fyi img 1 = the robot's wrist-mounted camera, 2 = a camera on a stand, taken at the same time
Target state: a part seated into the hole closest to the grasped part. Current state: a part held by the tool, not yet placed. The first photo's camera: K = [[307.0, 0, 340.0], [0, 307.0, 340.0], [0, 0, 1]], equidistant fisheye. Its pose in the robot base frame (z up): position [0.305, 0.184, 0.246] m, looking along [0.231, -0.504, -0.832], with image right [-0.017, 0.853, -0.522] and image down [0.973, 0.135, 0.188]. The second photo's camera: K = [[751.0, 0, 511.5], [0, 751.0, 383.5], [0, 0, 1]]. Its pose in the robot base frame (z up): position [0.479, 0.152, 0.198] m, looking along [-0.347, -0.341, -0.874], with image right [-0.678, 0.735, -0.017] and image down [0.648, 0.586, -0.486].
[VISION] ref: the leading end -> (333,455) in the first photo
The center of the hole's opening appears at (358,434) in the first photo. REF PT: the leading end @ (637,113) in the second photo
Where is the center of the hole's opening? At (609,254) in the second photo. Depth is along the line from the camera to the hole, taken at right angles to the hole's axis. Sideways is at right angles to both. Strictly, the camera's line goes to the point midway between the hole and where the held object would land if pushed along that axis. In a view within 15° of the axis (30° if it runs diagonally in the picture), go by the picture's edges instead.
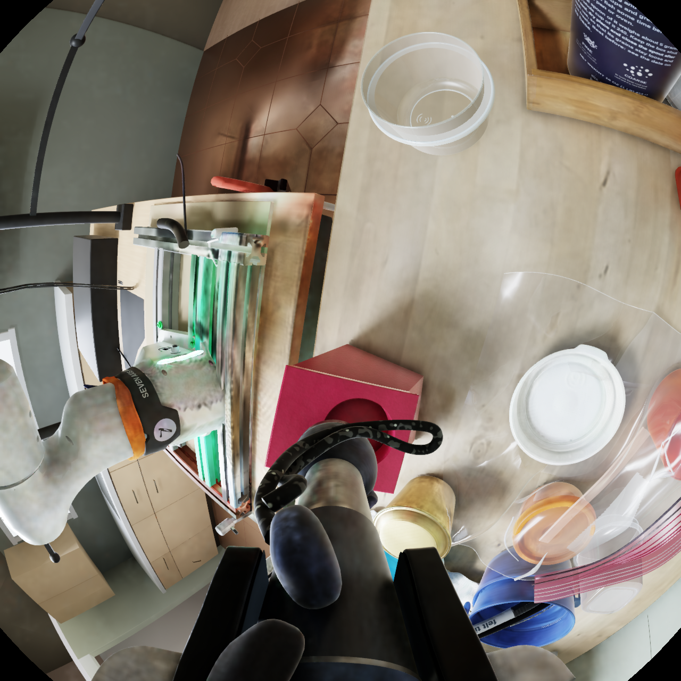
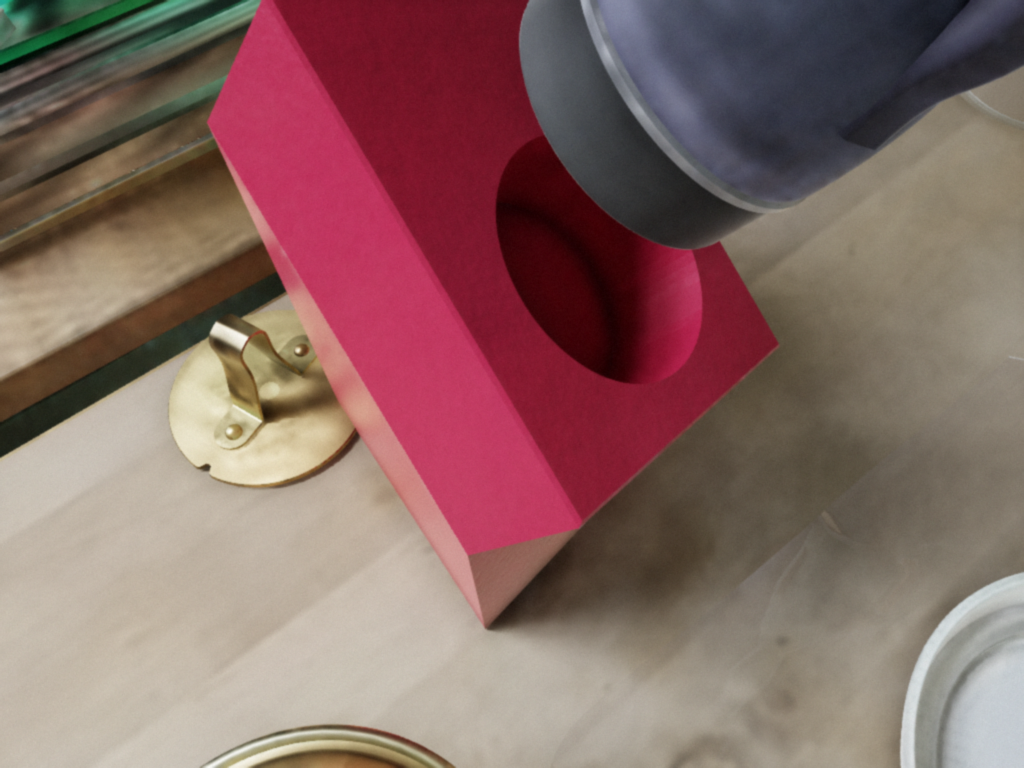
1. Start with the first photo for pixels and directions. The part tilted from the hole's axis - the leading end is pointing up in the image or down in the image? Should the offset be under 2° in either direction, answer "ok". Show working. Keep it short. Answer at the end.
Leading end at (333,455)
50 mm back along its center line: (333,488)
If it were straight, that would be at (332,489)
The difference has a component of 0.9 px up in the image
At about 2.18 px/mm, that's 0.9 / 2.18 = 0.4 mm
Its back end leans asin(0.4 / 50) = 0° that way
=> ok

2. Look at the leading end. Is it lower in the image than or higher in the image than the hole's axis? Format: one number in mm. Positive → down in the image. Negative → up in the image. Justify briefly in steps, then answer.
Leading end at (333,455), hole at (358,434)
Gap along the axis ≈ 25.1 mm
Pushed straight in, it lands at (334,444)
Its miss has a component of 10.0 px down in the image
Scale that way ≈ 1.49 px/mm
Offset = 10.0 / 1.49 = 6.7 mm
=> +6.7

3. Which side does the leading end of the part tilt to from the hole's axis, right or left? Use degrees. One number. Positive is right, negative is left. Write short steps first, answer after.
Leading end at (333,455)
50 mm back along its center line: (333,488)
If it were straight, that would be at (332,489)
The difference has a component of 1.4 px right
At about 2.46 px/mm, that's 1.4 / 2.46 = 0.6 mm
Its back end leans asin(0.6 / 50) = 1° that way, so its leading end points left
=> -1
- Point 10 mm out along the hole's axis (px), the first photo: (359,438)
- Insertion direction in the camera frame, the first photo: [-0.01, 0.09, 1.00]
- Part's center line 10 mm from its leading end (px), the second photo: (691,69)
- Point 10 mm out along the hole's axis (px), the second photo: (649,228)
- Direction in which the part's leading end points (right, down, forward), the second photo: [-0.58, 0.30, 0.76]
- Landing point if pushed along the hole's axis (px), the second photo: (533,200)
